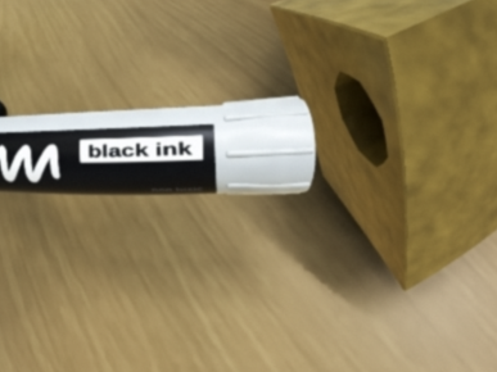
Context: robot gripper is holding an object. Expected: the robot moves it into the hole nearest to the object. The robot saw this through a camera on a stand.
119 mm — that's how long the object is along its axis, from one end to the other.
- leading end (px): [302, 145]
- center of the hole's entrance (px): [359, 119]
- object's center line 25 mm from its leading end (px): [179, 150]
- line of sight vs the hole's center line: 70 degrees
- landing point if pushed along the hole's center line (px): [368, 113]
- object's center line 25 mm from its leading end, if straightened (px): [189, 193]

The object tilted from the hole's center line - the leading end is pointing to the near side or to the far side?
far side

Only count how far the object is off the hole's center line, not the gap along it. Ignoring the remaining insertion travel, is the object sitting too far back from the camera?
No.

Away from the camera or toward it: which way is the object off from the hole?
toward

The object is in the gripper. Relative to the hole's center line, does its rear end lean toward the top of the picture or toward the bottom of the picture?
up
